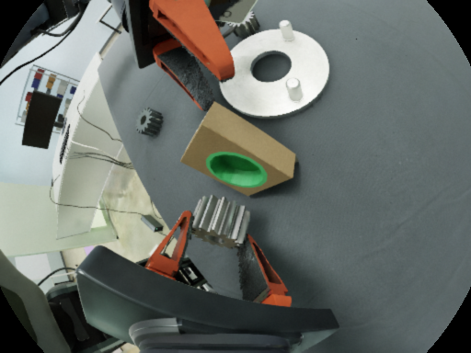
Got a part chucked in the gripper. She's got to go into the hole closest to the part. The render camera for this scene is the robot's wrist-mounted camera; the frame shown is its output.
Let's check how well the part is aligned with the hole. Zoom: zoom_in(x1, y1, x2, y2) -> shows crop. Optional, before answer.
zoom_in(160, 120, 280, 240)
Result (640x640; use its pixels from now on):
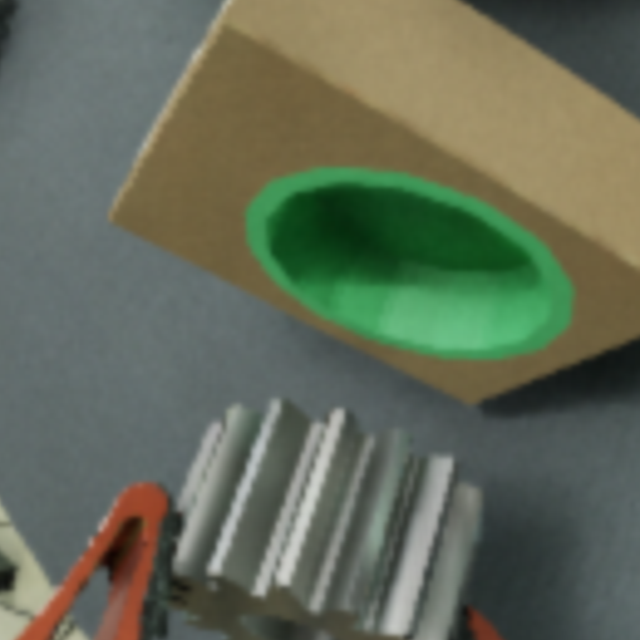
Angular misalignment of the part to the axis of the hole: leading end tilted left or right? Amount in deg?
0 degrees
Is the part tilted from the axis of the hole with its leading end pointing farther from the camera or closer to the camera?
farther
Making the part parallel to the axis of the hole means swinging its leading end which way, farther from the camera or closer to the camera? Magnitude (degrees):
closer, 8 degrees
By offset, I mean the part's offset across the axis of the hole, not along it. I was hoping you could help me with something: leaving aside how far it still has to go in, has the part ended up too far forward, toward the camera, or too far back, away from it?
back
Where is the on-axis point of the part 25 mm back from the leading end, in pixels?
(294, 635)
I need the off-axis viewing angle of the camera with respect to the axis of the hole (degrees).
61 degrees
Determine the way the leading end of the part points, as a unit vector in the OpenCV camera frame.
[0.25, -0.78, 0.58]
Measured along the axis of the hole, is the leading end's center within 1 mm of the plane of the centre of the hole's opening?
no
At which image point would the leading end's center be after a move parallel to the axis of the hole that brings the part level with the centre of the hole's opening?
(400, 309)
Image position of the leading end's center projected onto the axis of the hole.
(347, 455)
